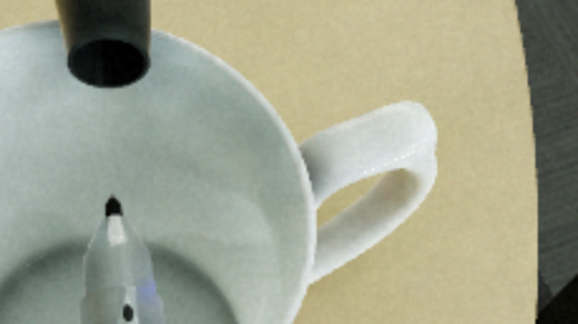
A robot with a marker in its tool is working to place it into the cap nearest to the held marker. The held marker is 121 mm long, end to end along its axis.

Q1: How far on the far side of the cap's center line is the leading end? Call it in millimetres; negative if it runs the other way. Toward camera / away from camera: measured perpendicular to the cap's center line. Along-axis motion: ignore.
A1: 2.6

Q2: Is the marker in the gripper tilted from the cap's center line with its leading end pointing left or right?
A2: Left

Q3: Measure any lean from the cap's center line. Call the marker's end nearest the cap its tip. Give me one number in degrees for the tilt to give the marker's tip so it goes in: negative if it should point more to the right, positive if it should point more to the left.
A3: -2.8°
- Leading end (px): (112, 192)
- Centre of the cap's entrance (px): (108, 63)
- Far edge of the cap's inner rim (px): (109, 86)
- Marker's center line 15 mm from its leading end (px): (117, 262)
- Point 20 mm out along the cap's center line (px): (110, 154)
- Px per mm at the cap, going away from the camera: 3.4
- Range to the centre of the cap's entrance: 18.3 cm
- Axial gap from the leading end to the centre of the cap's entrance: 26.5 mm
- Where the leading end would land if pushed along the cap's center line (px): (109, 72)
